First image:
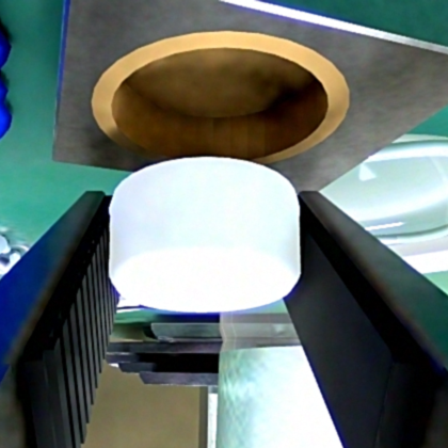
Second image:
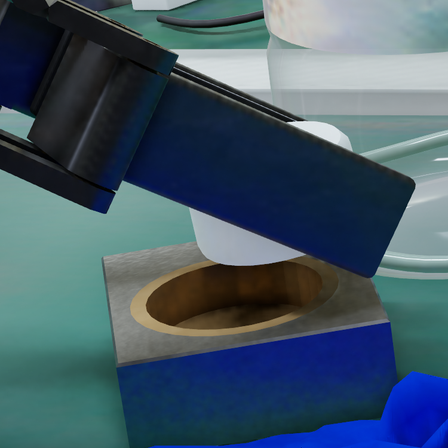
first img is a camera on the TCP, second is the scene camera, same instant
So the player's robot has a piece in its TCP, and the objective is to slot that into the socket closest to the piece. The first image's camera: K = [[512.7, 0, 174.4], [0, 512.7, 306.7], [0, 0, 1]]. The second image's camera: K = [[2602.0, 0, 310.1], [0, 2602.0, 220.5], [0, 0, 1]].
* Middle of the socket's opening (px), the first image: (217, 116)
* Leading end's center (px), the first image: (203, 205)
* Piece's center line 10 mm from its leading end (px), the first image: (203, 254)
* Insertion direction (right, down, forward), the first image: [0.03, -0.99, 0.15]
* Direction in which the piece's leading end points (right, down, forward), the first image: [0.01, -0.97, 0.26]
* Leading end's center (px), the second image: (283, 228)
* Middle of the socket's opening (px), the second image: (234, 293)
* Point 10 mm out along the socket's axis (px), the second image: (227, 248)
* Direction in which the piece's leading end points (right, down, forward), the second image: [0.23, 0.90, 0.36]
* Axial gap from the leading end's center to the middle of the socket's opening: 11.8 mm
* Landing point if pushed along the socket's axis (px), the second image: (291, 281)
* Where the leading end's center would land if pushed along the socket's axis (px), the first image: (204, 148)
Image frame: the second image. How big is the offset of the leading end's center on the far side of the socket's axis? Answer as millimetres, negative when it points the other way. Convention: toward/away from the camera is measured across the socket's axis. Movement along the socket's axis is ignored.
2.2
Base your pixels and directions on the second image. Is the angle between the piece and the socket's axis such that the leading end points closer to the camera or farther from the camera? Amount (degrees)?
0.9° farther
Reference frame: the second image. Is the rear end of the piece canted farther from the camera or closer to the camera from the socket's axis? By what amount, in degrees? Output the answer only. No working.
0.9° closer
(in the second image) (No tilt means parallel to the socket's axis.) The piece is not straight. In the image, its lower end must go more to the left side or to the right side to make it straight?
left
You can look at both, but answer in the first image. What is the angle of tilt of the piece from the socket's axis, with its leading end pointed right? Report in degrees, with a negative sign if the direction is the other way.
-1.5
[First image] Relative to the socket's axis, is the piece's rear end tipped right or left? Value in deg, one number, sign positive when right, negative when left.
1.5
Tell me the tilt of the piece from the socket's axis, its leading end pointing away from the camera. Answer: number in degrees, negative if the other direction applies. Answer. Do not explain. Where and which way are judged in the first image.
6.1
